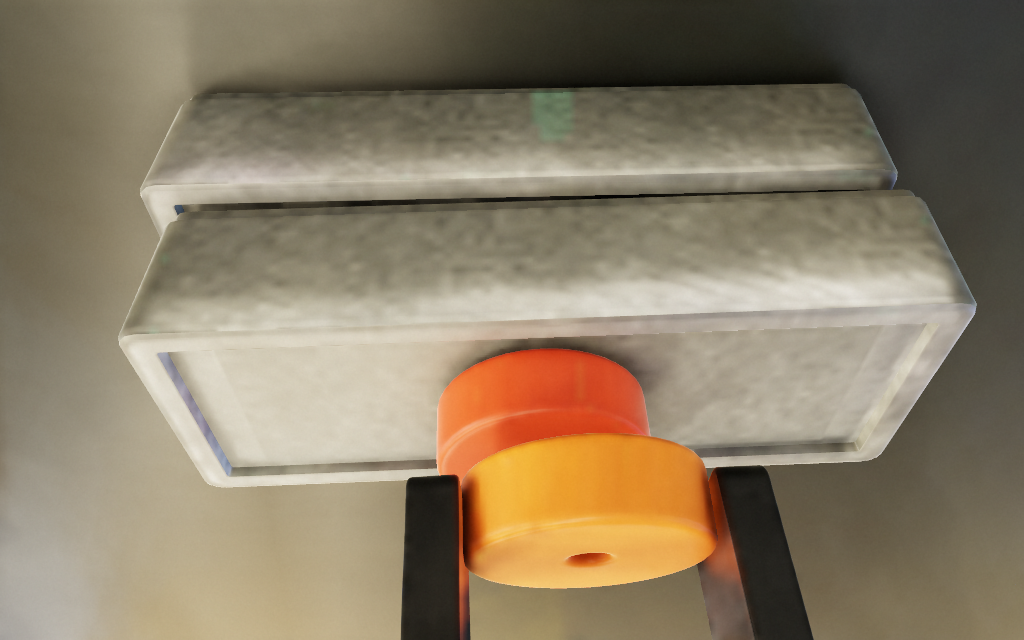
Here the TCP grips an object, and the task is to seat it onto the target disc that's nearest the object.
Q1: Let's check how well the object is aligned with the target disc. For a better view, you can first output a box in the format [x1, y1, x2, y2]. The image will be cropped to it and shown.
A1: [310, 160, 790, 640]
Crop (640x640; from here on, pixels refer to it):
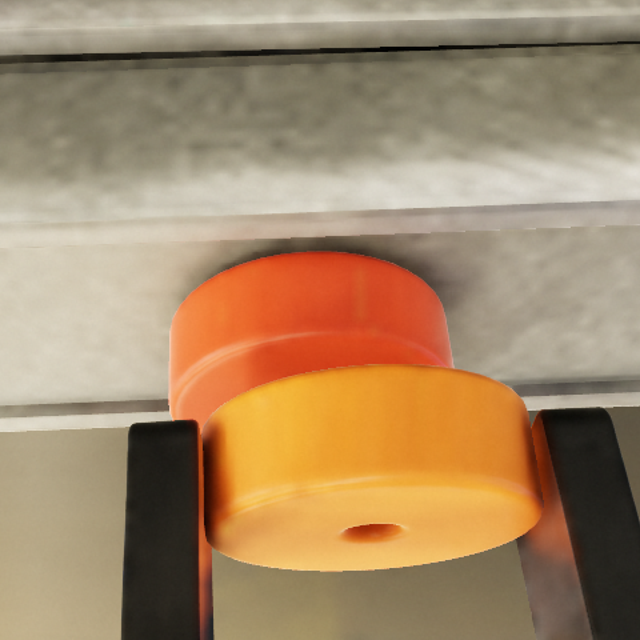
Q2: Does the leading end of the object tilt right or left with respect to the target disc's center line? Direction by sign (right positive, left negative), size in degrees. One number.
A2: 0
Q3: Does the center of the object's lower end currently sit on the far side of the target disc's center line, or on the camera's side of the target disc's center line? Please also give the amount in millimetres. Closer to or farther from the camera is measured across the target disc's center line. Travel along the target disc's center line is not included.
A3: Camera's side, 12 mm
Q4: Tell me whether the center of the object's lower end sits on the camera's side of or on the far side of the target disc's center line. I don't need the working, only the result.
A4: Camera's side
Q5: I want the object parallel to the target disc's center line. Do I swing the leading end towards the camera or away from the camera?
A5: Away
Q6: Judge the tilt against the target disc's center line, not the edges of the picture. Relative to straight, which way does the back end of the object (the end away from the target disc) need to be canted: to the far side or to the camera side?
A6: Camera side
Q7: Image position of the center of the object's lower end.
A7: [362, 423]
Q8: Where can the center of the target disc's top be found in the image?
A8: [313, 412]
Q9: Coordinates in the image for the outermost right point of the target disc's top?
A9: [458, 402]
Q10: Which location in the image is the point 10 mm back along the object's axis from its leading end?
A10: [371, 518]
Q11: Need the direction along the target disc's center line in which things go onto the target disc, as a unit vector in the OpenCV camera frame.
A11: [-0.03, -0.79, 0.61]
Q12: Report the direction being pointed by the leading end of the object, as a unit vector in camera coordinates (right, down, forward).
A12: [-0.05, -0.86, 0.50]
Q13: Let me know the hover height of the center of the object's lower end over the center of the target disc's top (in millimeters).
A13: 8 mm
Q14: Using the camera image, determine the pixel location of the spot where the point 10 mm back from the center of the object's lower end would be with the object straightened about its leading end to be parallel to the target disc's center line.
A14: [370, 514]
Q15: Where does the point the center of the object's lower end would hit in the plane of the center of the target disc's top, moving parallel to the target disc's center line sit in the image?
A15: [356, 356]
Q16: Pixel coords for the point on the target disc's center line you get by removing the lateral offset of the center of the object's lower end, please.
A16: [317, 475]
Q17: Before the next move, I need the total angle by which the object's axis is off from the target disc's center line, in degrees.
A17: 8 degrees
